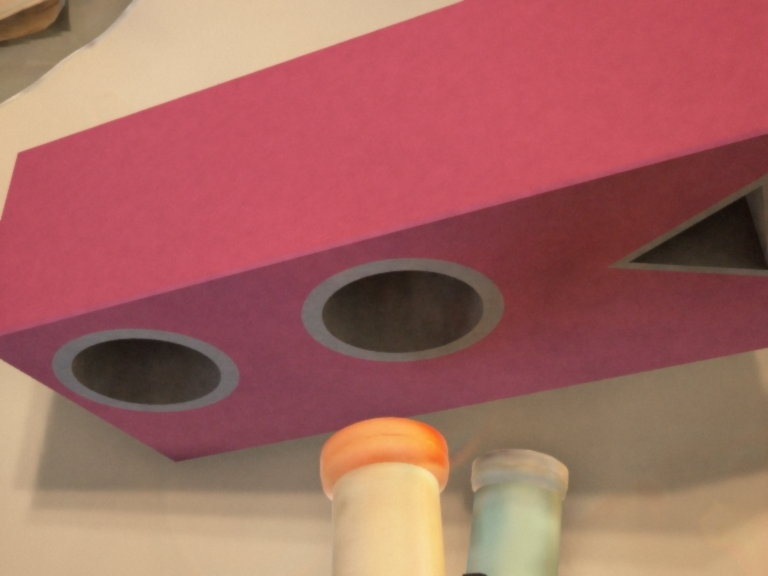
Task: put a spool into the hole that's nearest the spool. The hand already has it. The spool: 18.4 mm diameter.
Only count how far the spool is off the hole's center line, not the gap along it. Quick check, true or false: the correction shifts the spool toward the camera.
True

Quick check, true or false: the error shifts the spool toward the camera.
False

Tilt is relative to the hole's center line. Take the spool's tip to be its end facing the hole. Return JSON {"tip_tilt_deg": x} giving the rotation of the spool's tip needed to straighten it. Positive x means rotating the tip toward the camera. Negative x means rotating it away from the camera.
{"tip_tilt_deg": 12}

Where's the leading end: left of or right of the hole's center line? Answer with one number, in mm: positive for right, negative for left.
-3.5

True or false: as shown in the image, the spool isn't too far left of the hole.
False

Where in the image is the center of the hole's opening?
(402, 314)

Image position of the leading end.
(383, 449)

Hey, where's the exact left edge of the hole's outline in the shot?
(321, 317)

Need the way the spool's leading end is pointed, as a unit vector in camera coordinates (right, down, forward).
[-0.03, -0.72, 0.69]

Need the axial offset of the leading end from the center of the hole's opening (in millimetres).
18.8

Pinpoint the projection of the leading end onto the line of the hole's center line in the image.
(407, 431)

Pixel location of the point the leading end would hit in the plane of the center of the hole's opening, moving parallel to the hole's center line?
(380, 335)
